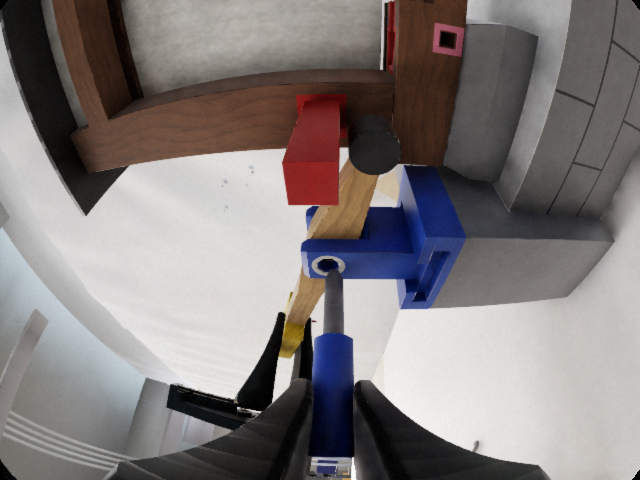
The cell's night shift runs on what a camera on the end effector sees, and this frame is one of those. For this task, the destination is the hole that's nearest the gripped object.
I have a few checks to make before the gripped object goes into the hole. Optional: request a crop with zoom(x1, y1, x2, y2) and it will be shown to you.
zoom(290, 230, 390, 330)
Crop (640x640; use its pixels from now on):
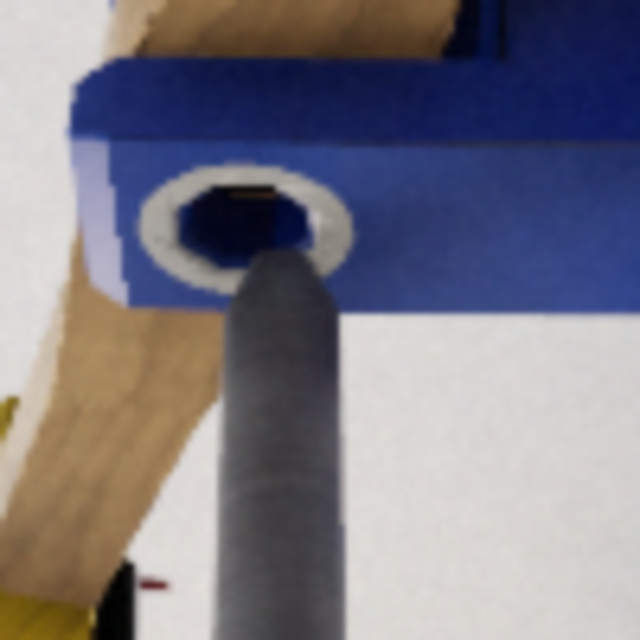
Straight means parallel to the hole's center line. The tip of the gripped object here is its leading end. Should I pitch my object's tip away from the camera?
No.
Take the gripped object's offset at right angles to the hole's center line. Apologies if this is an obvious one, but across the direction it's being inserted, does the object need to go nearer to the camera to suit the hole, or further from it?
nearer
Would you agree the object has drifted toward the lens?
No
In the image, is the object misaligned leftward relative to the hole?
No
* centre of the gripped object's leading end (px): (282, 266)
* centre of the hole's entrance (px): (245, 231)
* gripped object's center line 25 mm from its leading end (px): (279, 577)
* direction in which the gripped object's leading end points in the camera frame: [0.04, -0.68, 0.73]
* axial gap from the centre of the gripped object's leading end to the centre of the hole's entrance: 2 mm
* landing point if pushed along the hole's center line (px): (282, 246)
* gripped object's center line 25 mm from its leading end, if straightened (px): (274, 590)
